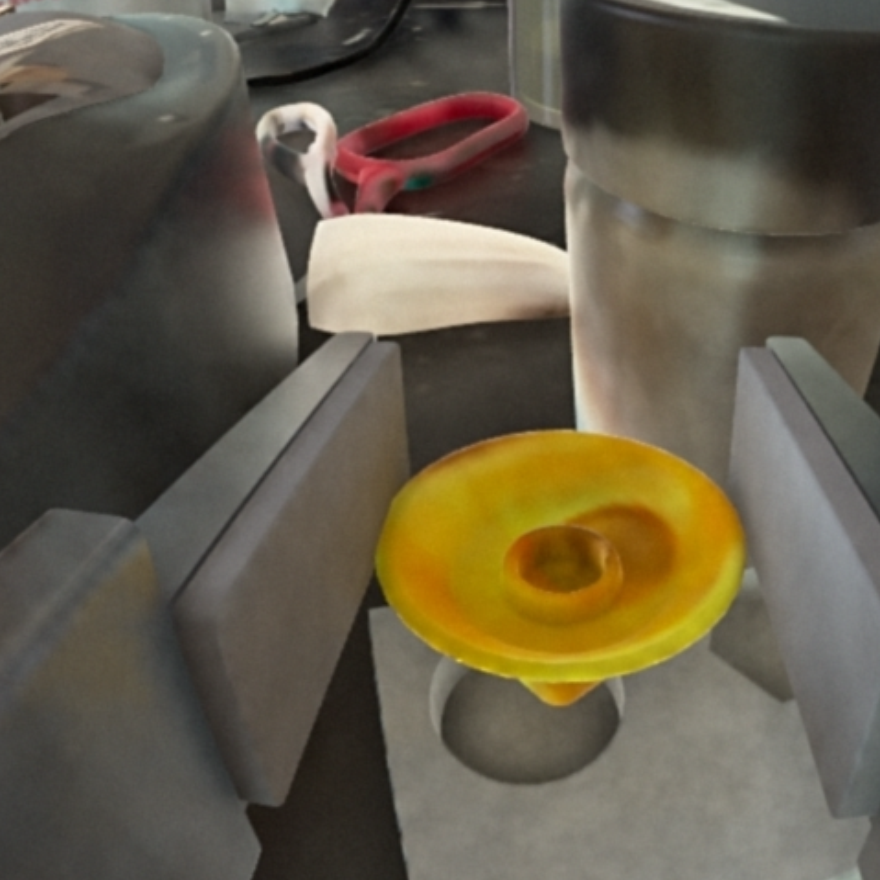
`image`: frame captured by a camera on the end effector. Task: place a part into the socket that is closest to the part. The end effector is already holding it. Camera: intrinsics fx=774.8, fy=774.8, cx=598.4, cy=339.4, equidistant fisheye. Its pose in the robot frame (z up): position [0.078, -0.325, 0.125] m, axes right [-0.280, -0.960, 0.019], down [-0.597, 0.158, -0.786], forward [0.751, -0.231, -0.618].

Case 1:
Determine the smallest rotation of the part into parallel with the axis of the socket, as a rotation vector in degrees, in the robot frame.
[-3, -11, 0]
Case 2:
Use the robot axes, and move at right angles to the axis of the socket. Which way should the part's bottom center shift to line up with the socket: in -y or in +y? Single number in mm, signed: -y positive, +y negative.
-4
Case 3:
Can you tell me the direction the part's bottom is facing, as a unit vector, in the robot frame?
[-0.19, 0.06, -0.98]
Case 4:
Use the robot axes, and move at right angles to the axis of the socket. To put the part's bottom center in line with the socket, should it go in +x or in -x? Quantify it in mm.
+x, 3 mm
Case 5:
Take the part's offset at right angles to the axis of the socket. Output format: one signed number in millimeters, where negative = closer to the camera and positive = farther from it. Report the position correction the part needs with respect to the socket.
2
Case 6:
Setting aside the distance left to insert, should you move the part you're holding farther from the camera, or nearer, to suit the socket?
Farther
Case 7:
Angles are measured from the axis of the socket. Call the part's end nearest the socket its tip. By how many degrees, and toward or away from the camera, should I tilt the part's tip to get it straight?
11.4 degrees, away from the camera.
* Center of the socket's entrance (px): [526, 695]
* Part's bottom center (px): [562, 642]
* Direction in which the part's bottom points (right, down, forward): [-0.02, 0.89, 0.45]
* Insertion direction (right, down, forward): [-0.02, 0.79, 0.62]
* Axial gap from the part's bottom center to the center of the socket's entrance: 19 mm
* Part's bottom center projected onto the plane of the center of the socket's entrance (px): [564, 708]
